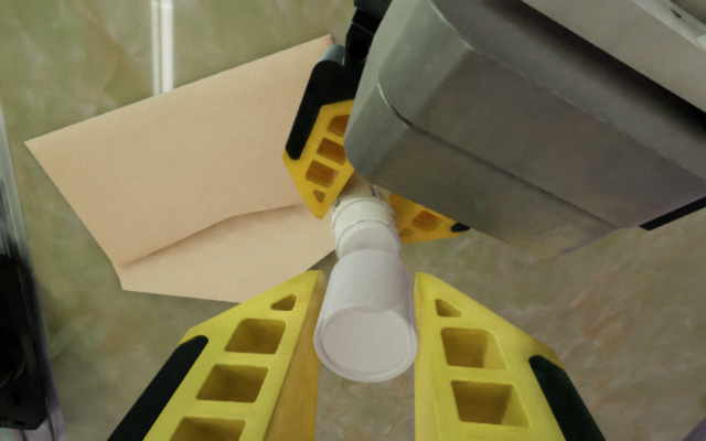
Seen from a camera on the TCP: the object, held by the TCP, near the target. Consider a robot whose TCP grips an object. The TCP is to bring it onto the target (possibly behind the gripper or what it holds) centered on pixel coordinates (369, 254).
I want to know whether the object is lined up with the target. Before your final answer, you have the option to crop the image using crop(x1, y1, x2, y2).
crop(250, 150, 460, 360)
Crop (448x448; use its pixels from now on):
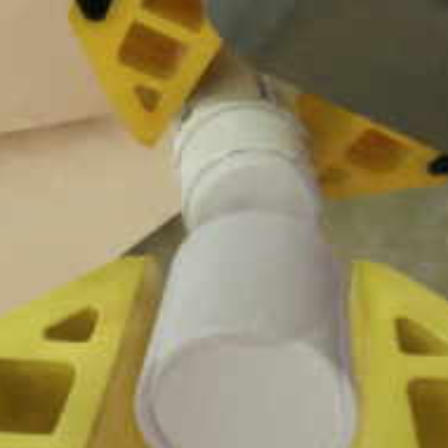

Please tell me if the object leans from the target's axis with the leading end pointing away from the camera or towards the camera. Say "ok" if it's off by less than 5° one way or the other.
ok

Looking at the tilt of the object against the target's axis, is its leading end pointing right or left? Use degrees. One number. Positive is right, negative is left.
8

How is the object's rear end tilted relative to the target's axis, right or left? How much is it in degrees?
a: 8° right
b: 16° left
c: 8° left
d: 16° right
c

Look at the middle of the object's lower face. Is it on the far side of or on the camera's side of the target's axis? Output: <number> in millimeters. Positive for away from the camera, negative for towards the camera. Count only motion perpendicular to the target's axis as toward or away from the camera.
5.7

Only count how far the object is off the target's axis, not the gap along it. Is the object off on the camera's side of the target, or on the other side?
the other side
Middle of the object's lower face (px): (256, 284)
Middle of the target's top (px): (254, 221)
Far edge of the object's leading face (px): (266, 351)
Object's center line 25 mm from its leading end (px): (245, 410)
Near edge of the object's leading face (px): (244, 209)
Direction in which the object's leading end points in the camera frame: [0.09, -0.42, 0.90]
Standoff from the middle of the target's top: 8.3 mm
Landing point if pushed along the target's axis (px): (251, 253)
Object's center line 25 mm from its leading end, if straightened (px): (274, 411)
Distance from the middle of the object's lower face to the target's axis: 5.8 mm
